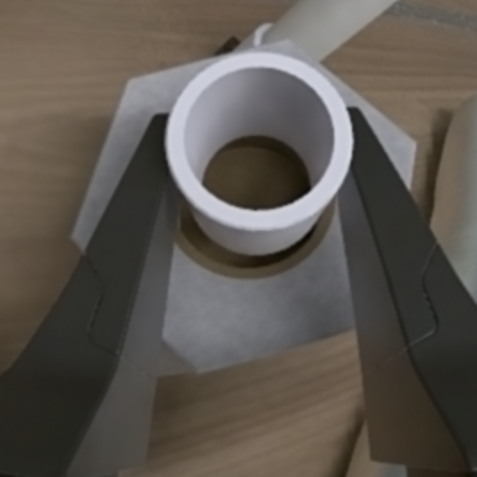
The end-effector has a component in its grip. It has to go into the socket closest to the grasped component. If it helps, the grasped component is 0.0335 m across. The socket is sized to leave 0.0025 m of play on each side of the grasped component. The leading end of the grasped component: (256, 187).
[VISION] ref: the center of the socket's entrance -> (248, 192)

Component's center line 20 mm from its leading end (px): (257, 166)
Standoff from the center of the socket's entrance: 2.8 mm
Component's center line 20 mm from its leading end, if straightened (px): (257, 159)
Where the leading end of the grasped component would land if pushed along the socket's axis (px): (256, 190)
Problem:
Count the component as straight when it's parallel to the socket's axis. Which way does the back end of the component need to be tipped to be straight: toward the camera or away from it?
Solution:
The back end needs to be tipped away from the camera.
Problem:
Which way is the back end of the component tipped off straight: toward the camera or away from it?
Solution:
The back end is tipped toward the camera.
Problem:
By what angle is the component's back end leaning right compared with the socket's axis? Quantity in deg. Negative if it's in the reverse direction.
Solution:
0.0
